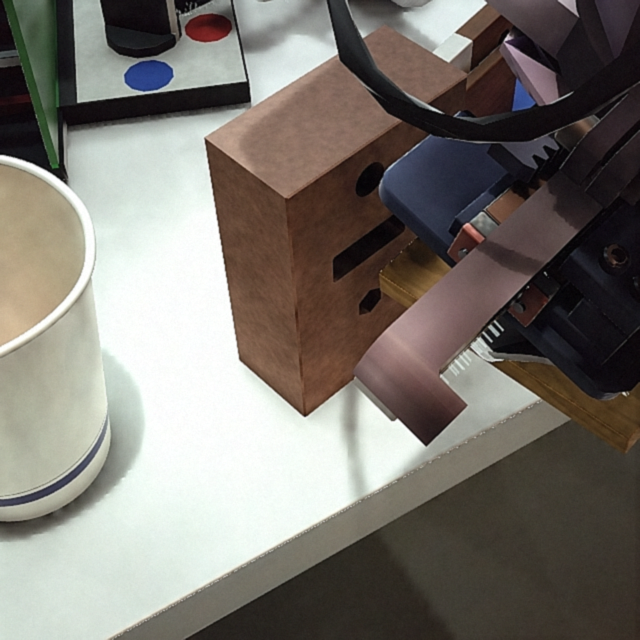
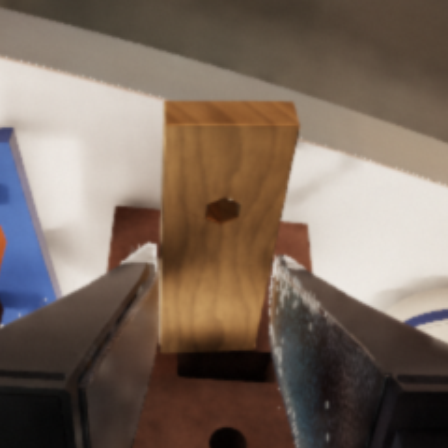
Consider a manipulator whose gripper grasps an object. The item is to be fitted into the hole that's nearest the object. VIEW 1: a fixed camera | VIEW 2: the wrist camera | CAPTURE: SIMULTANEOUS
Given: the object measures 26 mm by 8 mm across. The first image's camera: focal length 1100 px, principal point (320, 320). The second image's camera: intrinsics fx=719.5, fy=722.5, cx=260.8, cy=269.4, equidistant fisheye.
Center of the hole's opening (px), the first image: (369, 244)
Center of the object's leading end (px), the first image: (408, 252)
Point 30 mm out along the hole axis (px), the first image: (449, 303)
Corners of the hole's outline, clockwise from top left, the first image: (332, 258), (405, 205), (405, 230), (333, 283)
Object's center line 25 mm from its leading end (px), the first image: (479, 298)
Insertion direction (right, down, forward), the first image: [-0.68, -0.55, 0.48]
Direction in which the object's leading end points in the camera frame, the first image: [-0.73, -0.52, 0.44]
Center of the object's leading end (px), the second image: (206, 340)
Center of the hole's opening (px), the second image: (227, 364)
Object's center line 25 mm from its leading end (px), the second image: (212, 285)
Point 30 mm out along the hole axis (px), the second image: (244, 304)
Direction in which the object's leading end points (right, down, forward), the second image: [-0.12, 0.62, 0.78]
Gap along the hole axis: 8 mm
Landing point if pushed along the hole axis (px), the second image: (203, 356)
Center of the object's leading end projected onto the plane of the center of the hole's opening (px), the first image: (387, 236)

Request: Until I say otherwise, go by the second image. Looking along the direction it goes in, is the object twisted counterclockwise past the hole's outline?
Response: Yes.

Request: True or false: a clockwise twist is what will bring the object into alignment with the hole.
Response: True

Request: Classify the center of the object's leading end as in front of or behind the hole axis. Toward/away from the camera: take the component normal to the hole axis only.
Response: Behind

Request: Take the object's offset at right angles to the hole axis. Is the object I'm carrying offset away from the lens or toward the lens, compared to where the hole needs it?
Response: It's offset away from the lens.
